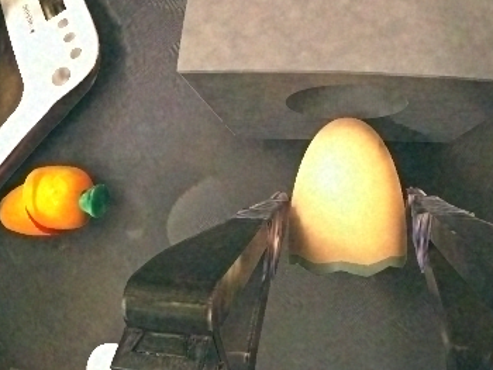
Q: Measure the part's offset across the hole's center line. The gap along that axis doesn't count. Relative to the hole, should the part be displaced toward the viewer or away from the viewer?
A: Toward the viewer
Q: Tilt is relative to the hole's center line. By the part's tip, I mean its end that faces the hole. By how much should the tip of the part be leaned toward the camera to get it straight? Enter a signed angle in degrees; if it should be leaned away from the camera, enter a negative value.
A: -10°
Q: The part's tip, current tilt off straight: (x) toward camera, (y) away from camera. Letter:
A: x
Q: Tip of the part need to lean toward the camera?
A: No
